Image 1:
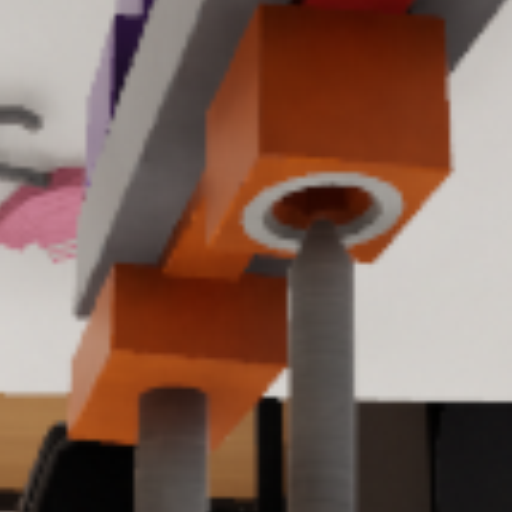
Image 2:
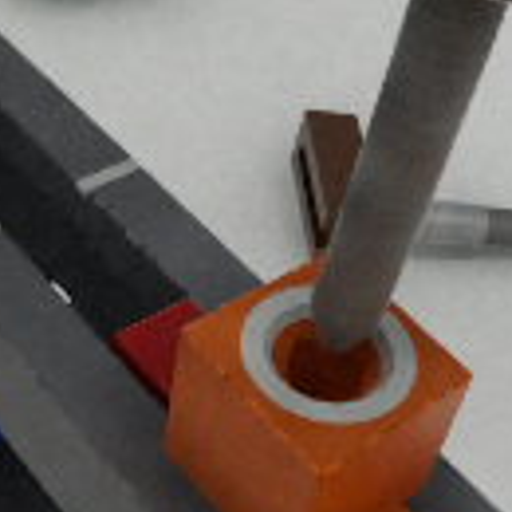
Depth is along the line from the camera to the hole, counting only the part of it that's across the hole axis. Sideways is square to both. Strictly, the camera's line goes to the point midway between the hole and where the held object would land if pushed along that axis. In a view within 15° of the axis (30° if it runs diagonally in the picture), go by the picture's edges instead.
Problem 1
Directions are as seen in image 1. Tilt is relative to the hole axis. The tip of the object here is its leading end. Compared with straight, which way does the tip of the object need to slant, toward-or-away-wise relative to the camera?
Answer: Away from the camera
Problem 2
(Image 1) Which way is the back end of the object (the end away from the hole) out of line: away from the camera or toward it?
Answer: Away from the camera
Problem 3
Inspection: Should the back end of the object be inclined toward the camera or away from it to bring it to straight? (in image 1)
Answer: The back end should be inclined 4° toward the camera.
